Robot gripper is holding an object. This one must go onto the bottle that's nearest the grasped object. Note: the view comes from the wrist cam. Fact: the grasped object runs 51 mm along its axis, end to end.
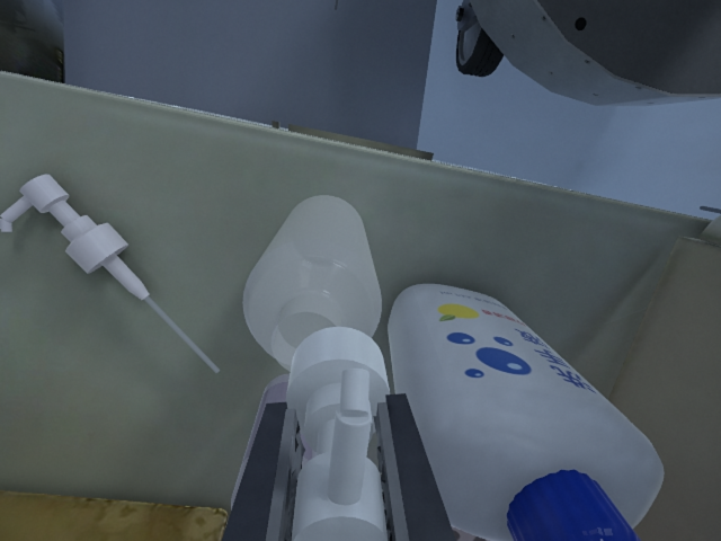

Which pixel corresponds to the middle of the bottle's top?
(310, 322)
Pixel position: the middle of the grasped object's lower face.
(338, 366)
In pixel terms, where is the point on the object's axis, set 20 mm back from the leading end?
(339, 415)
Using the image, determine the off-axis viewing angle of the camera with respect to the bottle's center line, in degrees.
25
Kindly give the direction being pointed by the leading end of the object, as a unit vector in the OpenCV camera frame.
[-0.06, -0.33, 0.94]
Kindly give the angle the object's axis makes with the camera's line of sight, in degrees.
32
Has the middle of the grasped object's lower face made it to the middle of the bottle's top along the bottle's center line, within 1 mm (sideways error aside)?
No
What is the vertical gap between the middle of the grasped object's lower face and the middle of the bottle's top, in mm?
14.7
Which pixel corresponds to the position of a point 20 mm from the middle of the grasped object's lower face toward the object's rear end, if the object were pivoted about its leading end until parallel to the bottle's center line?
(337, 413)
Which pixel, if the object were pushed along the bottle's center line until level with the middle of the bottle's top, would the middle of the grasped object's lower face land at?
(338, 341)
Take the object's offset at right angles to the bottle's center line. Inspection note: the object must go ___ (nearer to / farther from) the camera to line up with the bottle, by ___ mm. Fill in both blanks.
Nearer to, 5.3 mm
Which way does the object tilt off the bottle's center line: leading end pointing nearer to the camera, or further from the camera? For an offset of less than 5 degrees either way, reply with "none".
none
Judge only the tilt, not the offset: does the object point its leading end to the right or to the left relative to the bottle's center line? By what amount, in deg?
1 degree left
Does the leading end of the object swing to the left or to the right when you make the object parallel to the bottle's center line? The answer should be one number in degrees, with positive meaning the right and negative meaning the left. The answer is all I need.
1
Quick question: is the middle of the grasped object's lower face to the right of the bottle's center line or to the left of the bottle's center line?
Right
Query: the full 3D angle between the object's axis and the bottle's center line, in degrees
2
